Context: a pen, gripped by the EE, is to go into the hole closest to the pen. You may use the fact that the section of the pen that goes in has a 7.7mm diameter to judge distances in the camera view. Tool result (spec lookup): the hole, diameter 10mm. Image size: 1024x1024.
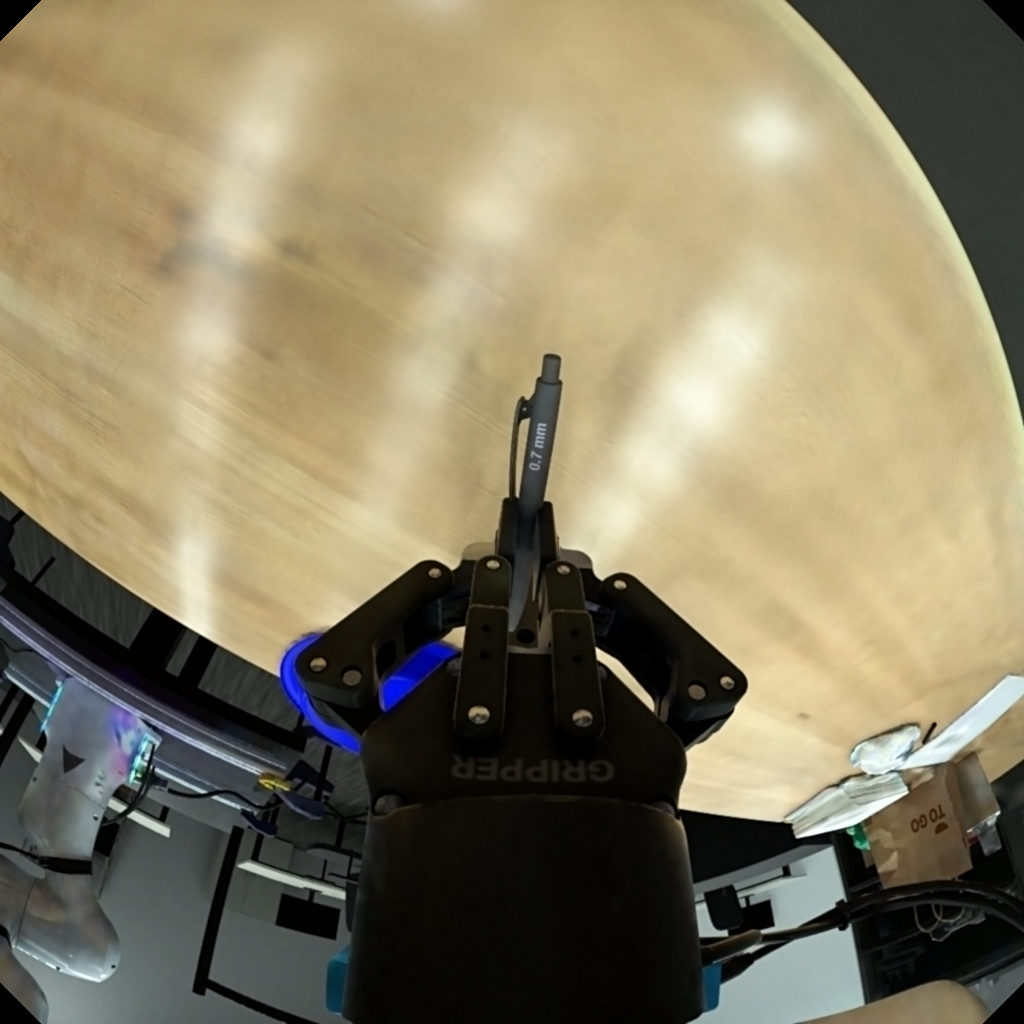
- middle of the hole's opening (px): (525,636)
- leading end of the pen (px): (510,628)
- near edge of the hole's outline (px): (524,643)
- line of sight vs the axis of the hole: 39 degrees
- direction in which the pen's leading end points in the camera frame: [-0.09, 0.81, 0.58]
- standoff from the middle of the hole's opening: 8 mm
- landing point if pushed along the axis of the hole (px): (509,638)

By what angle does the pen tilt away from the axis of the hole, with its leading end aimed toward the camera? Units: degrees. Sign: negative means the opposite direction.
0

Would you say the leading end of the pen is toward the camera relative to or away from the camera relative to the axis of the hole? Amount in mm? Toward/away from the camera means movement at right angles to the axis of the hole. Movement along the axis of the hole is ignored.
toward, 3 mm

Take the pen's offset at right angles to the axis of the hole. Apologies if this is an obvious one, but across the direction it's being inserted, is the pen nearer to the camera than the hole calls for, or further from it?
nearer

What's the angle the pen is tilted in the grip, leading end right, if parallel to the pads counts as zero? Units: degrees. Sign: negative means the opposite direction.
-1
